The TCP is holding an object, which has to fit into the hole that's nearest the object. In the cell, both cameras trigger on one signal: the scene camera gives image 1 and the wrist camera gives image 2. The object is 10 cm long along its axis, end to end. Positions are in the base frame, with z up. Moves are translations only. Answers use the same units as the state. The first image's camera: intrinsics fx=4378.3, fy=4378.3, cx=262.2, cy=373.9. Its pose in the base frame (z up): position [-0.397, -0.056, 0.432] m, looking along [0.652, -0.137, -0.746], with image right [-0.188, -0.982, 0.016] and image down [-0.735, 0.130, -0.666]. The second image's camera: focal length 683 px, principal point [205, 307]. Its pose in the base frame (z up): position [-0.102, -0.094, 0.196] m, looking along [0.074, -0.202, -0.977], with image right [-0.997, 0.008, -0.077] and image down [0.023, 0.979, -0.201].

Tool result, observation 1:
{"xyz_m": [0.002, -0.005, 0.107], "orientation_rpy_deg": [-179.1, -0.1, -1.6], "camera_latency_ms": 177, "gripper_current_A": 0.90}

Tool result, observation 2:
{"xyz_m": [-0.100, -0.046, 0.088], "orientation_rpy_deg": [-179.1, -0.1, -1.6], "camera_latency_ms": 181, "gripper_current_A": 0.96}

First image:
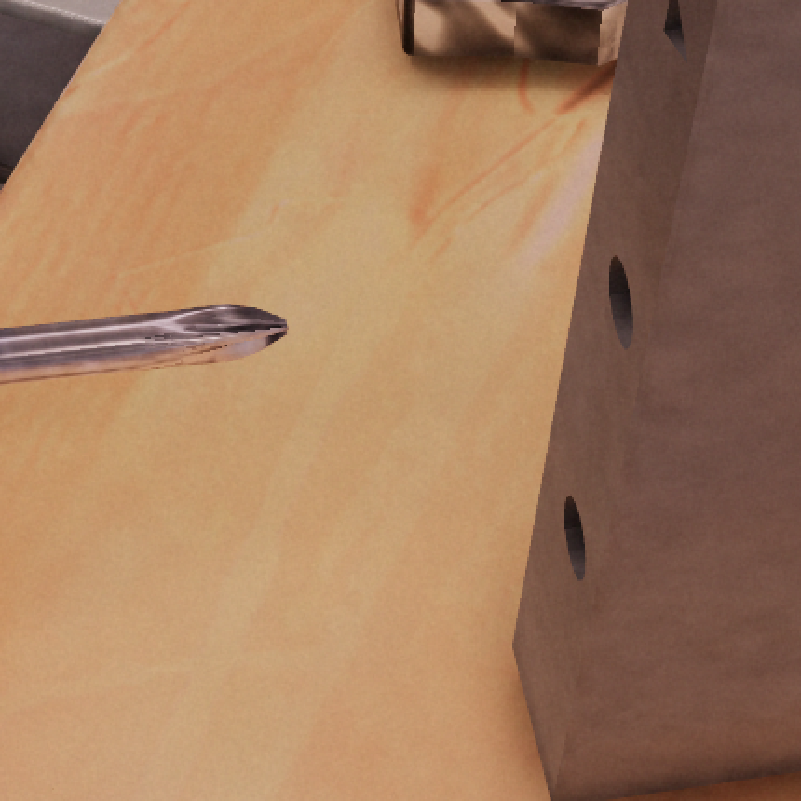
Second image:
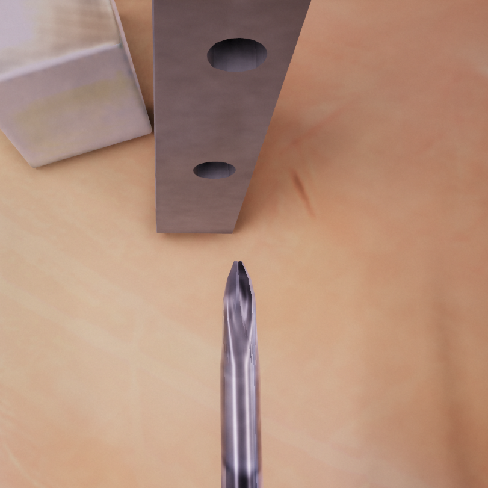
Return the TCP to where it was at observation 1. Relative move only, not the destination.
[0.102, 0.041, 0.019]
